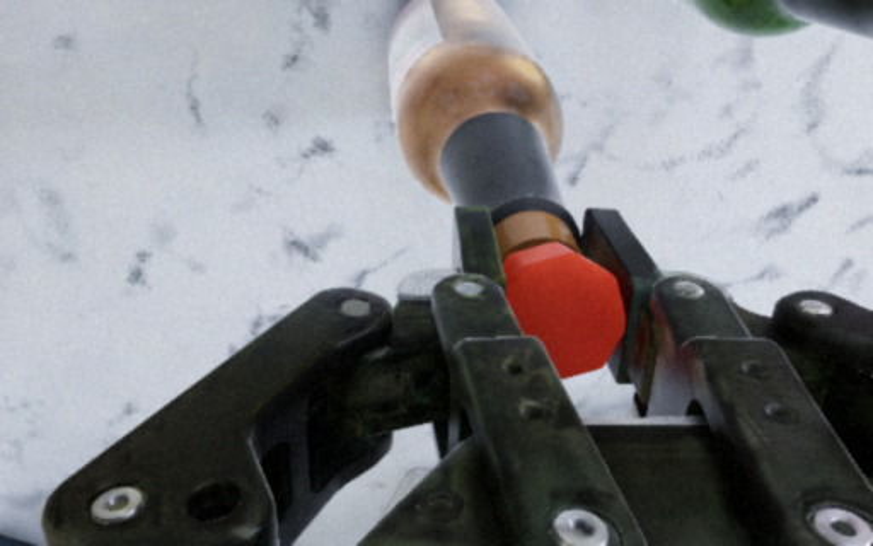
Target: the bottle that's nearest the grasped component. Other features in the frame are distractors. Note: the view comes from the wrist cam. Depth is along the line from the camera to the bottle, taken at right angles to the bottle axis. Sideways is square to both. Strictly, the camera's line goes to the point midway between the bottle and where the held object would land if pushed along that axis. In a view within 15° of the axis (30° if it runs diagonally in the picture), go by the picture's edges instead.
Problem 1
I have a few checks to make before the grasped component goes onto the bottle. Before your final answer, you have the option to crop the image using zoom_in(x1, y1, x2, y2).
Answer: zoom_in(450, 160, 660, 370)
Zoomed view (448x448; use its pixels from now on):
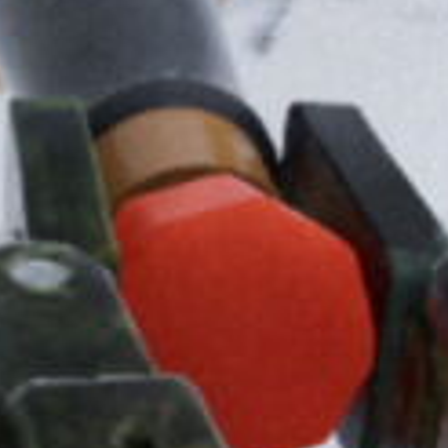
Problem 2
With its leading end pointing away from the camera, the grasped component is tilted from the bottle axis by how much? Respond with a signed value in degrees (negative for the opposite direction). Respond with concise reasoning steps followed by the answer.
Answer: Leading end at (207, 306)
10 mm back along its center line: (231, 325)
If it were straight, that would be at (230, 368)
The difference has a component of 35.0 px nearer to the camera
At about 9.24 px/mm, that's 35.0 / 9.24 = 3.8 mm
Its back end leans asin(3.8 / 10) = 22° that way, so its leading end points further from the camera
=> 22
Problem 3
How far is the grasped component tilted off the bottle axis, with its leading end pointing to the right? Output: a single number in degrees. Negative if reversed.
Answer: -8
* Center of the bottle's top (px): (190, 256)
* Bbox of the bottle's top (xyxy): [88, 165, 293, 341]
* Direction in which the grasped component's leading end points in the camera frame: [-0.06, -0.12, 0.99]
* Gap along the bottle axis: 8.2 mm
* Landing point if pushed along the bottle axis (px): (190, 260)
